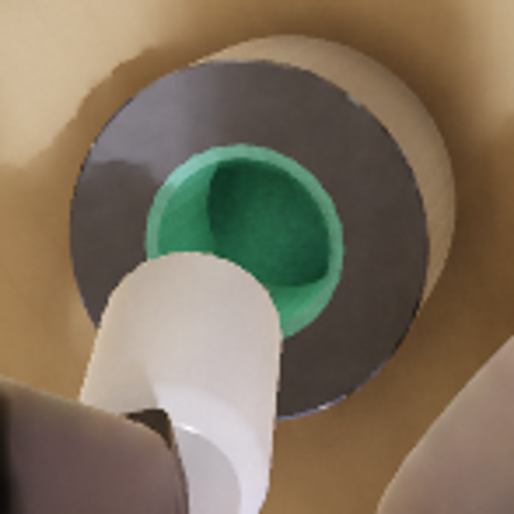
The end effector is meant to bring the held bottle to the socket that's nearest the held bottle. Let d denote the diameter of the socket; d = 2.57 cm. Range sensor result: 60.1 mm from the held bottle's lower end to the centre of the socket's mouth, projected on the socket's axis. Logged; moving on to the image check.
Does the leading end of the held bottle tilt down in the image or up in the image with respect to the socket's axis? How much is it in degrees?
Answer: up, 12°

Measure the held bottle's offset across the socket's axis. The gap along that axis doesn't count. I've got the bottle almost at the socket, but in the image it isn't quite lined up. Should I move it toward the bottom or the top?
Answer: bottom

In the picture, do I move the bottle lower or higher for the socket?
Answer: Move it lower in the picture.

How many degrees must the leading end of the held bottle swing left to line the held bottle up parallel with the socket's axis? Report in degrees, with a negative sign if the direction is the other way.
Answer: -10

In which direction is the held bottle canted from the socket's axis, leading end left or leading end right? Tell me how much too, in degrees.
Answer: left, 10°

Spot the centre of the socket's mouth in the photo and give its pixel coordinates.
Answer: (242, 246)

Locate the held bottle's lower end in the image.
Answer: (192, 329)

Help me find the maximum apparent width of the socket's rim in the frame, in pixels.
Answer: 178 px

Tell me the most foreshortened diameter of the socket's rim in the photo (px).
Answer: 169 px

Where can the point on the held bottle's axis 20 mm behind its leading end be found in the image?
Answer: (175, 419)

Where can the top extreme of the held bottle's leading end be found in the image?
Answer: (191, 247)

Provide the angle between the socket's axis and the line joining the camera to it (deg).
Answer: 18°

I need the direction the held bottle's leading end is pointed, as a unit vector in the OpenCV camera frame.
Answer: [0.10, -0.51, 0.85]

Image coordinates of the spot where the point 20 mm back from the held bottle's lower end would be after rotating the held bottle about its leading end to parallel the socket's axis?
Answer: (141, 379)

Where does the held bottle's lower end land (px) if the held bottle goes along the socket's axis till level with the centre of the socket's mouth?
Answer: (299, 223)

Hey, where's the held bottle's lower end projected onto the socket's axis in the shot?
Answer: (121, 357)
